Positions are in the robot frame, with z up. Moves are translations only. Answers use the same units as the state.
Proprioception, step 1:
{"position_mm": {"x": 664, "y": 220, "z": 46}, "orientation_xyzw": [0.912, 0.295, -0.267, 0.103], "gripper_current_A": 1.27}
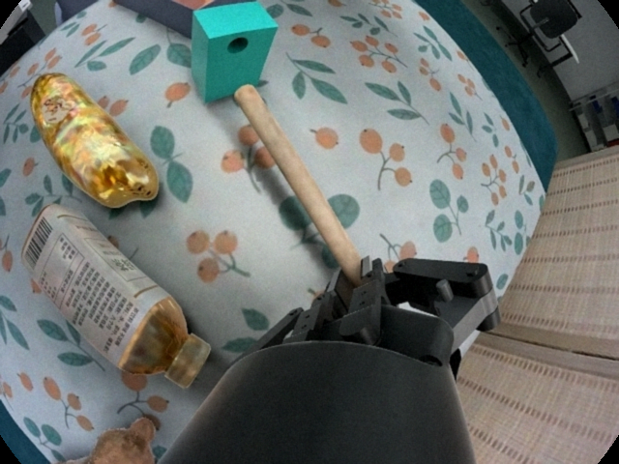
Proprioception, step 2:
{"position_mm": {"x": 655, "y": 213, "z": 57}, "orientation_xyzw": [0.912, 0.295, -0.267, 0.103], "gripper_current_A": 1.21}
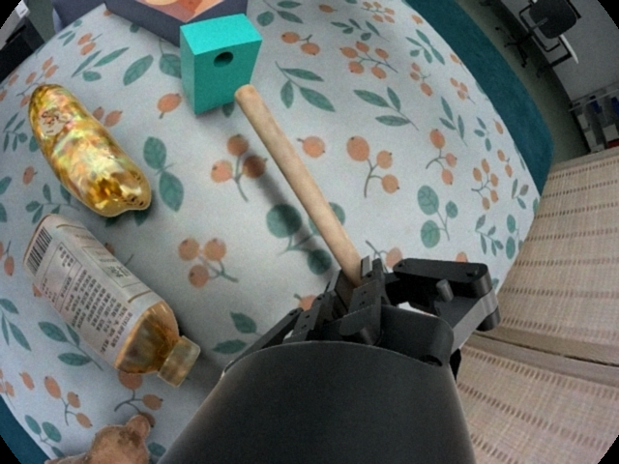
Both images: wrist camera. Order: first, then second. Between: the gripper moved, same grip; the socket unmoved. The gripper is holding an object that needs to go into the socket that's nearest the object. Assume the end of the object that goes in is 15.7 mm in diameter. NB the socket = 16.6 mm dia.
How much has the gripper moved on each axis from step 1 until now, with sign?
{"x": -9, "y": -7, "z": 11}

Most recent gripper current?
1.21 A
